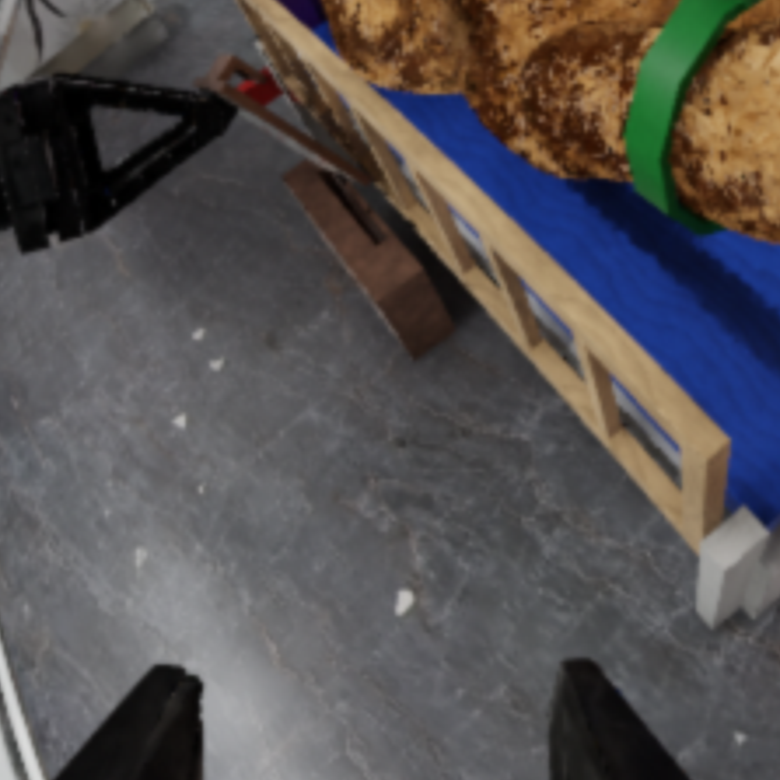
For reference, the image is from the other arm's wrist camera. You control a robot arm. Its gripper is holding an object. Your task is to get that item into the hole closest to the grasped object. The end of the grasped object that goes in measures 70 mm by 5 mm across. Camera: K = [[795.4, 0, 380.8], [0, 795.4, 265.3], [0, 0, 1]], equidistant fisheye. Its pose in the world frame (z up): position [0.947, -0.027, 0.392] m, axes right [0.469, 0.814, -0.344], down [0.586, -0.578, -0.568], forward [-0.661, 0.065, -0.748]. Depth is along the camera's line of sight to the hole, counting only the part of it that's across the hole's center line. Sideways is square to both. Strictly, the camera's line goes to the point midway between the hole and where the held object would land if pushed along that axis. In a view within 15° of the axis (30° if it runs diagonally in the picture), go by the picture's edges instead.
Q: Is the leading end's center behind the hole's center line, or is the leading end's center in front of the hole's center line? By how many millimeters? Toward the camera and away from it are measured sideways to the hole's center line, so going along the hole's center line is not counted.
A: Hard to tell from this view: somewhere between 14.0 mm in front and 2.0 mm in front. I'd look again from closer, or from another side.

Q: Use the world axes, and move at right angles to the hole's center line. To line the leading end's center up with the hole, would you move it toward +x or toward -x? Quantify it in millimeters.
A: Hard to tell from this view: somewhere between 13.0 mm -x and 1.0 mm -x. A closer look or another angle would help.

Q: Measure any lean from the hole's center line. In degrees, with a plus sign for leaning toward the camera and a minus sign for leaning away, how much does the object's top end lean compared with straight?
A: -17°

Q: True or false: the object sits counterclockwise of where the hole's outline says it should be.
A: True.

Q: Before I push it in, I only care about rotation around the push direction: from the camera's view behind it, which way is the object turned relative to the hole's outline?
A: Counterclockwise

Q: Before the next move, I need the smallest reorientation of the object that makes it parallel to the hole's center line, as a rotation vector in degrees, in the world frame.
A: [-23, 18, 0]

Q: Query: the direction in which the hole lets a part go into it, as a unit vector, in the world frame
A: [0.00, 0.00, -1.00]

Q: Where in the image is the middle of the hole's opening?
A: (350, 203)

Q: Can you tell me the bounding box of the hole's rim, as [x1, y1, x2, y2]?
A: [317, 166, 388, 246]

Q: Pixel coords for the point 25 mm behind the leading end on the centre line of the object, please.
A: (304, 146)

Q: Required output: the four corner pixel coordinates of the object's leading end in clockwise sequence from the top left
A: (323, 158), (372, 178), (367, 187), (318, 166)

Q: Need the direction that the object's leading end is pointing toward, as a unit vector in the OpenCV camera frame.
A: [0.75, 0.46, 0.47]

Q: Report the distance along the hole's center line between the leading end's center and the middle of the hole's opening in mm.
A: Can't tell exactly from this far: about 13 to 57 mm. A closer look would settle it.

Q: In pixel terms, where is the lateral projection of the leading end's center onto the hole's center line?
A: (331, 171)

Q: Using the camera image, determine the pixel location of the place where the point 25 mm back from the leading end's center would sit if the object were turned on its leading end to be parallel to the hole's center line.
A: (324, 138)

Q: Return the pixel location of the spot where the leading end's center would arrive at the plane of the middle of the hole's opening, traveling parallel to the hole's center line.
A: (362, 204)
